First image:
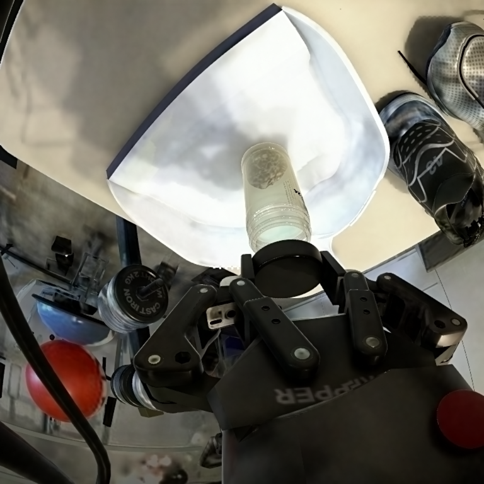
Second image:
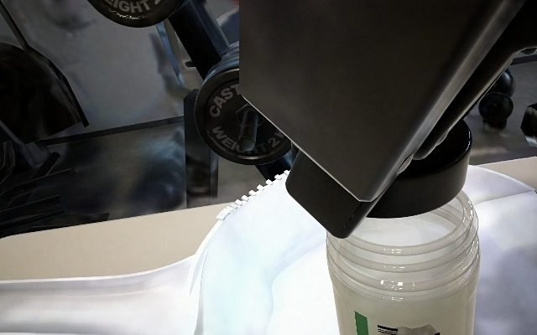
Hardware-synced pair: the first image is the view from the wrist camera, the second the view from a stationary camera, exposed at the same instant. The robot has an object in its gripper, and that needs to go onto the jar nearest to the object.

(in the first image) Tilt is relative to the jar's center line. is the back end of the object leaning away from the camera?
no
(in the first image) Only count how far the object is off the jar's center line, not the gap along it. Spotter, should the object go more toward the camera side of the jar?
Yes
